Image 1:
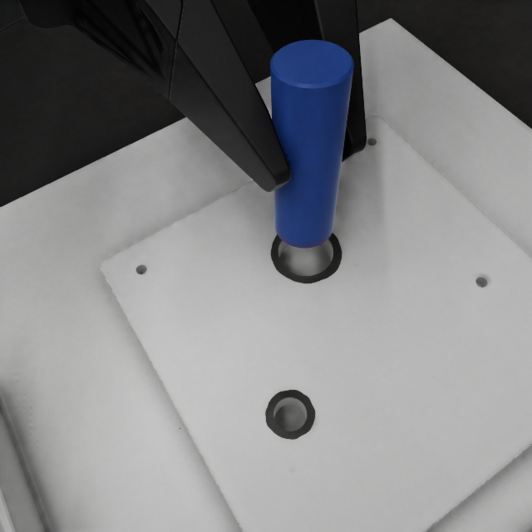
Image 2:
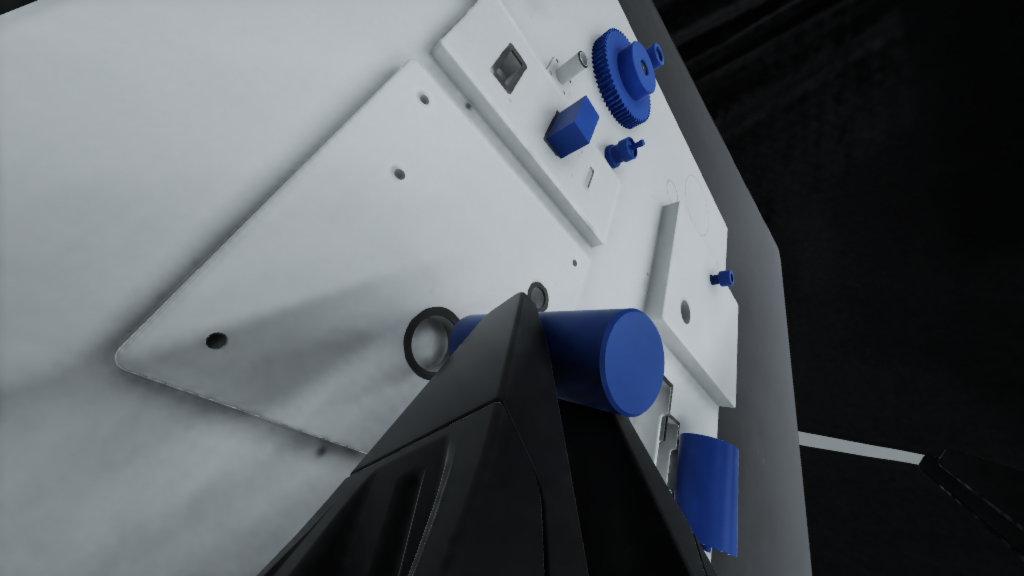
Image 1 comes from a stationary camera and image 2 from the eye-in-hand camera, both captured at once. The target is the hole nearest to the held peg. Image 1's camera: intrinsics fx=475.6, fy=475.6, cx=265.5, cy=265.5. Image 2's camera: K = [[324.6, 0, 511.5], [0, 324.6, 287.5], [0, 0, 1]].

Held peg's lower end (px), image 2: x=474, y=344
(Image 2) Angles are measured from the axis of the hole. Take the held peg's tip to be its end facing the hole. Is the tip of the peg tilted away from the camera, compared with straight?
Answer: Yes
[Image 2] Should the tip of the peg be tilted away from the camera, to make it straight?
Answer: No
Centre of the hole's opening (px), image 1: x=305, y=251
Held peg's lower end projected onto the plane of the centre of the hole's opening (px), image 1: x=302, y=255
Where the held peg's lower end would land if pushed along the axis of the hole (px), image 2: x=442, y=344
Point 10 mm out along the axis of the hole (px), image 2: x=455, y=343
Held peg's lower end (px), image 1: x=303, y=226
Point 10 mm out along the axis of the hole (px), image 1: x=306, y=234
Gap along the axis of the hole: 17 mm
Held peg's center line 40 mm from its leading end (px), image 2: x=588, y=356
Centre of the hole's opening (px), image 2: x=437, y=343
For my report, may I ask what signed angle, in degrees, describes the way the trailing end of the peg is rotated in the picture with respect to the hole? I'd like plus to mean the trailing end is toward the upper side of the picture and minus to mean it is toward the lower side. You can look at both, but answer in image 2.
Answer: -3.2°
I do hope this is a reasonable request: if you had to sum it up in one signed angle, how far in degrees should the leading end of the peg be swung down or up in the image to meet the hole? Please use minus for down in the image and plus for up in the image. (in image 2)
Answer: -3.2°
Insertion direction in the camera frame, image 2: [-0.67, 0.13, 0.73]
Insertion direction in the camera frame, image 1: [0.04, 0.47, 0.88]
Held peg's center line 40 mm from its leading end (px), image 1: x=310, y=102
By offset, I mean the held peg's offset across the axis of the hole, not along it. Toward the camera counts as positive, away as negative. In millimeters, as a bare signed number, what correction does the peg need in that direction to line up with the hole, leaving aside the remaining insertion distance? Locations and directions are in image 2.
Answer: 2
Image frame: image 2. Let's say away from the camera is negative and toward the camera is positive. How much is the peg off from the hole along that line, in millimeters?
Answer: -2 mm
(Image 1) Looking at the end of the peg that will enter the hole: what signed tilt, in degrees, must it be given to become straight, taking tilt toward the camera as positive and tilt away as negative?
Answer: -7.3°
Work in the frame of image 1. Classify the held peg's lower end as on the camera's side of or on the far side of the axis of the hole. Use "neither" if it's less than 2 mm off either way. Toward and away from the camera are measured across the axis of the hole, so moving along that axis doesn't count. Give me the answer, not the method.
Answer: neither
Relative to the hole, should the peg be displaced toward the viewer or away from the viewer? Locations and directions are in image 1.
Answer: Away from the viewer
